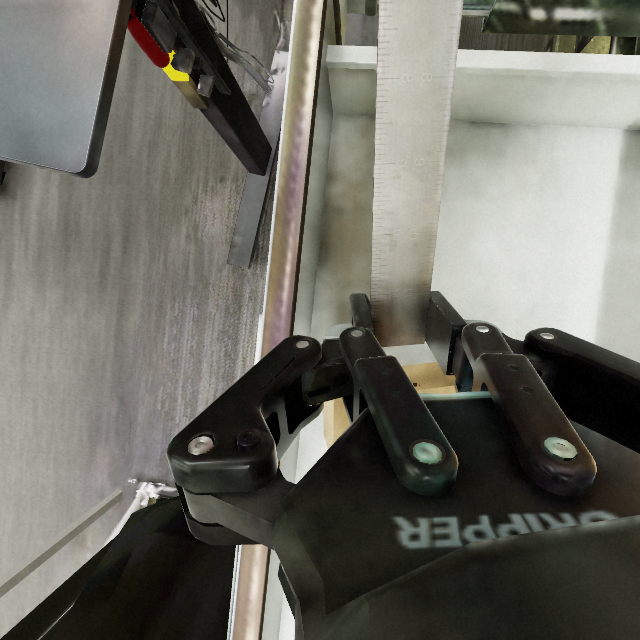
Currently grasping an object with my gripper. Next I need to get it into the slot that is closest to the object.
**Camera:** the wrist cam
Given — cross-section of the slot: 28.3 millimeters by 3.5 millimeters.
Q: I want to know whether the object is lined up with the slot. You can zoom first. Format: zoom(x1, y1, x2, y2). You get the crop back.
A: zoom(160, 70, 510, 420)
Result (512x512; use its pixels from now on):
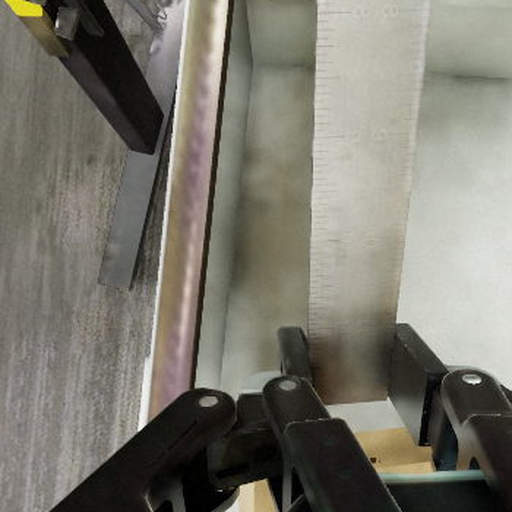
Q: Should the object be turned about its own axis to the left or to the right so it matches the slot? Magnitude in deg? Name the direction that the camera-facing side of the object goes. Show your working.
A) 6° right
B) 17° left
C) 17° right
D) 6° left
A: Across its leading end, its midline runs from [305, 406] to [386, 399]
Matched to the slot, that would run from [306, 408] to [384, 397]
So it's rolled about 6° to the left
Final answer: A
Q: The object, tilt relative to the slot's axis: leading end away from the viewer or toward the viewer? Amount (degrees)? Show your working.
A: If it were straight, the object would be seen about 63° from end-on
It's seen about 59° from end-on
Its back end leans 63 - 59 = 4° toward the viewer, so its leading end points away from the viewer
Final answer: Away, 4°
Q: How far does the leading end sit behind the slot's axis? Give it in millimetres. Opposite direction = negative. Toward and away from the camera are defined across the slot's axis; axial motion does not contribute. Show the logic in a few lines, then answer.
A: Leading end at [346, 403], slot at [341, 464]
Gap along the axis ≈ 29.7 mm
Pushed straight in, it lands at [339, 482]
Its miss has a component of 17.8 px toward the viewer
Scale that way ≈ 1.65 px/mm
Offset = 17.8 / 1.65 = 10.8 mm
Final answer: -10.8
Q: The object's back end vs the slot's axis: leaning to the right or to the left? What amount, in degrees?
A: Left, 1°
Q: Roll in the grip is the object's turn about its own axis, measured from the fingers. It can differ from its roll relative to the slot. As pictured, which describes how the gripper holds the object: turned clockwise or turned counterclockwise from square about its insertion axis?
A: It's held turned counterclockwise from square.
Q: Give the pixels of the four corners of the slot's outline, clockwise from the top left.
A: [302, 466], [376, 457], [381, 462], [305, 472]
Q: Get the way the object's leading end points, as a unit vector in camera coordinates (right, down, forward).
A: [0.04, 0.89, 0.46]
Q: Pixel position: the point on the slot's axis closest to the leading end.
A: [348, 388]
